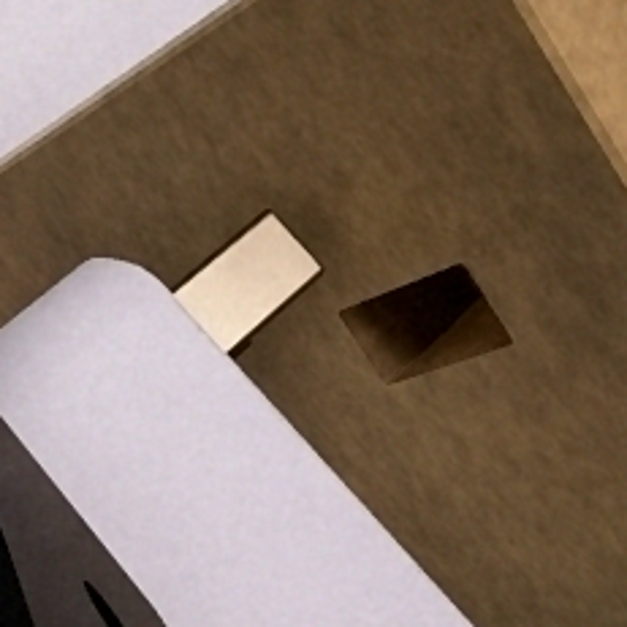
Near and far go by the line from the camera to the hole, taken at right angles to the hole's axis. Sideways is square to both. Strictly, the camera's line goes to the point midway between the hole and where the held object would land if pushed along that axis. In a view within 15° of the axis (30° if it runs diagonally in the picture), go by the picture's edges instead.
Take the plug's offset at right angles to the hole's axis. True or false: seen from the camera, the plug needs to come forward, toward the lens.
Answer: True
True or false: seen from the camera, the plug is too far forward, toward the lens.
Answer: False
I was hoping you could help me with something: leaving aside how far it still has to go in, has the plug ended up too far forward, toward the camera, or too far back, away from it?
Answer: back
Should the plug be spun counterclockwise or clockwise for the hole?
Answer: Clockwise
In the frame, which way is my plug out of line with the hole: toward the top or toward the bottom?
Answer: top
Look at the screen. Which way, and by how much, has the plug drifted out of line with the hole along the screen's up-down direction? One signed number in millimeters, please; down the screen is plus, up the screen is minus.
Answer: -10.8 mm
